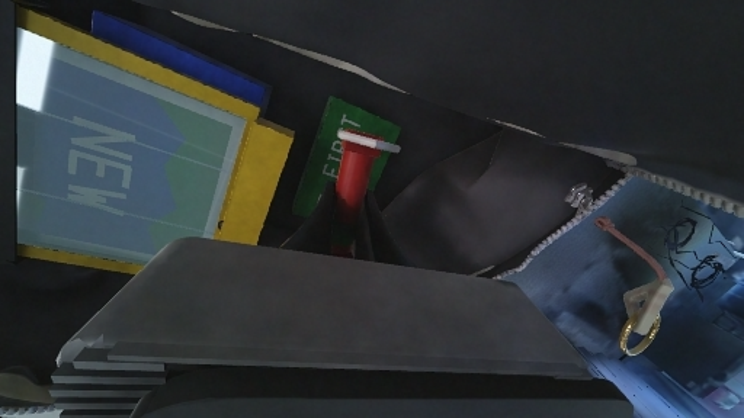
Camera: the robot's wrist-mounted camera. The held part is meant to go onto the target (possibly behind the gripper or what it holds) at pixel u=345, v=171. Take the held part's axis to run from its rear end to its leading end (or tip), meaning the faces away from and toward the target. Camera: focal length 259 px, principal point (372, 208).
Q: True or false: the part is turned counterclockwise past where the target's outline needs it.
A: True

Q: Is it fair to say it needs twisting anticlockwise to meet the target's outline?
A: No

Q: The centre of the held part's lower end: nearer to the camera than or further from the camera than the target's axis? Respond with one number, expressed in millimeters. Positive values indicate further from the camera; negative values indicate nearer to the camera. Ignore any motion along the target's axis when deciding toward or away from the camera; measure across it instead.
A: 4.7

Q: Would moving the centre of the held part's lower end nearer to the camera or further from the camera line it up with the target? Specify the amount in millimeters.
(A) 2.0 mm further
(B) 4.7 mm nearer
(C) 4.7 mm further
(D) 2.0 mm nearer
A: B

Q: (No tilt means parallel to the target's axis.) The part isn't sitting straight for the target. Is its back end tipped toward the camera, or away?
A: Toward

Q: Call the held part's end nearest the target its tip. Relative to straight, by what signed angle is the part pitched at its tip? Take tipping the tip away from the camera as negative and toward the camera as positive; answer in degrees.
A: -9°

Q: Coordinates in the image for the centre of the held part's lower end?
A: (346, 197)

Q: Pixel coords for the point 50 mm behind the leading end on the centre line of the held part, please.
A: (354, 223)

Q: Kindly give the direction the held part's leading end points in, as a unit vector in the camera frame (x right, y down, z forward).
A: [-0.18, -0.30, 0.94]

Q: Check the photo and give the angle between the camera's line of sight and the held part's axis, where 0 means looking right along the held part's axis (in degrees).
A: 16°

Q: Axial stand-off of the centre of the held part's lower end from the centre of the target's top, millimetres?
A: Unclear at this size: probably 31 to 53 mm. A closer look would help.

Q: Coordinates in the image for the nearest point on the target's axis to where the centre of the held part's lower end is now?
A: (353, 188)

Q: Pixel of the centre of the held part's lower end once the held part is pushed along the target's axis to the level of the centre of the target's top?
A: (339, 180)
